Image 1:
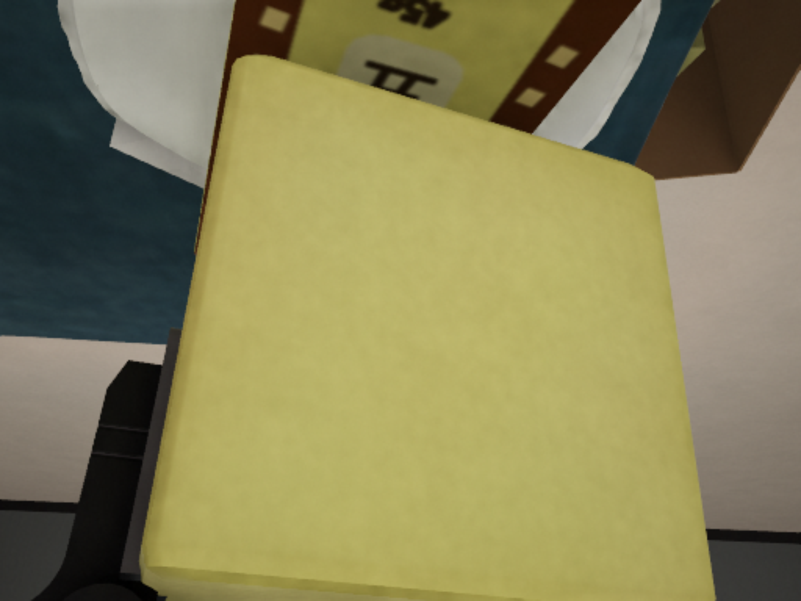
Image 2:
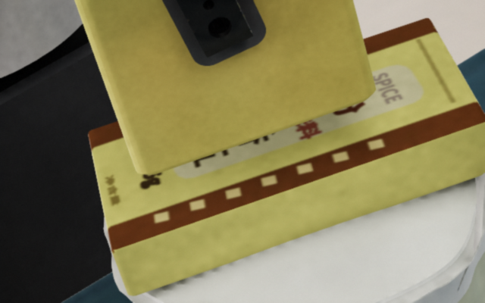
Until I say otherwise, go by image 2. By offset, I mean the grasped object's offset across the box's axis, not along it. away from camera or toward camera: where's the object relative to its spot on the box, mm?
away from camera, 7 mm

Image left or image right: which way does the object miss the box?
Image left
